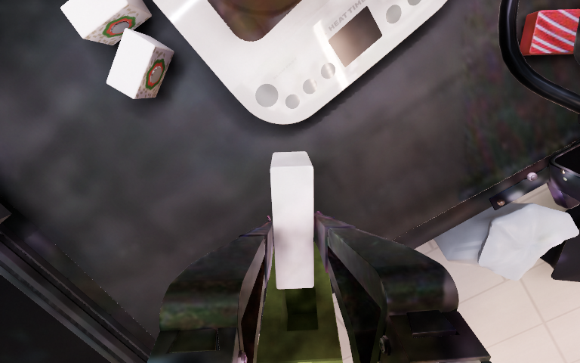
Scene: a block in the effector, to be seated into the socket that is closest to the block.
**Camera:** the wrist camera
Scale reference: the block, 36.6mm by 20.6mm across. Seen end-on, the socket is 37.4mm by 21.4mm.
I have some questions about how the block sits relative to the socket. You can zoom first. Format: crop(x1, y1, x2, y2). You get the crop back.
crop(150, 103, 410, 363)
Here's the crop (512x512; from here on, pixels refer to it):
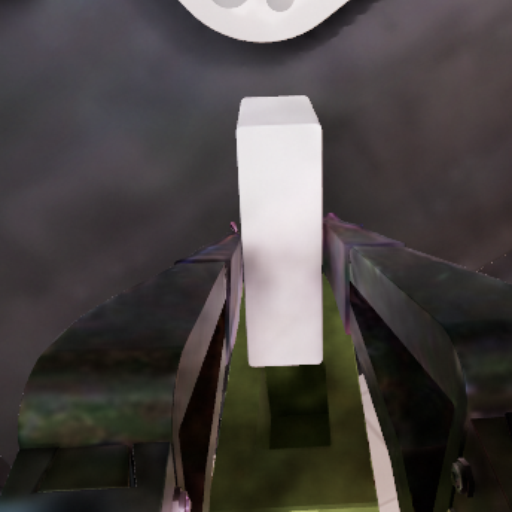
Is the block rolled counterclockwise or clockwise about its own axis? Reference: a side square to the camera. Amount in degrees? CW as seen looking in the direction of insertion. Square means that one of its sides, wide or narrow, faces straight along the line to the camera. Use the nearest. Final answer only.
Counterclockwise, 1 deg
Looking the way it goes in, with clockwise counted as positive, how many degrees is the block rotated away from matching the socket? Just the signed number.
-4
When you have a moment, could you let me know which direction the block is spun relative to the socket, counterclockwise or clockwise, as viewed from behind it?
Counterclockwise
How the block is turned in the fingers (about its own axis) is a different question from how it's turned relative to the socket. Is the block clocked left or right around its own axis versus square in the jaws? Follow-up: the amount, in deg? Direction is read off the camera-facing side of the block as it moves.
Left, 2 deg
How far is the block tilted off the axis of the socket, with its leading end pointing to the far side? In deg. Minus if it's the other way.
-2
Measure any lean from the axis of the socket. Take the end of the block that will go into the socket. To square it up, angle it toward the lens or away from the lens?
Away from the lens
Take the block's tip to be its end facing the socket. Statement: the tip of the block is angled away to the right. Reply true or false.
false
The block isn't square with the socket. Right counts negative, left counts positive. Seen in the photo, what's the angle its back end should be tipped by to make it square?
5°
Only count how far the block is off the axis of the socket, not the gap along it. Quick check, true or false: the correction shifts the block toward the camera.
True
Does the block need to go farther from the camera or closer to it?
Closer to the camera, by 6 mm.
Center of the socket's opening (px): (293, 397)
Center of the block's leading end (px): (283, 326)
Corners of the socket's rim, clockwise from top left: (262, 358), (324, 354), (331, 445), (254, 450)
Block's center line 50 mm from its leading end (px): (278, 173)
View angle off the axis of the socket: 47 deg
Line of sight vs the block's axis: 55 deg
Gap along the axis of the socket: 22 mm
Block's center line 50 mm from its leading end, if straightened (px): (263, 176)
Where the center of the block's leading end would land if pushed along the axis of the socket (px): (290, 384)
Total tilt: 5 deg
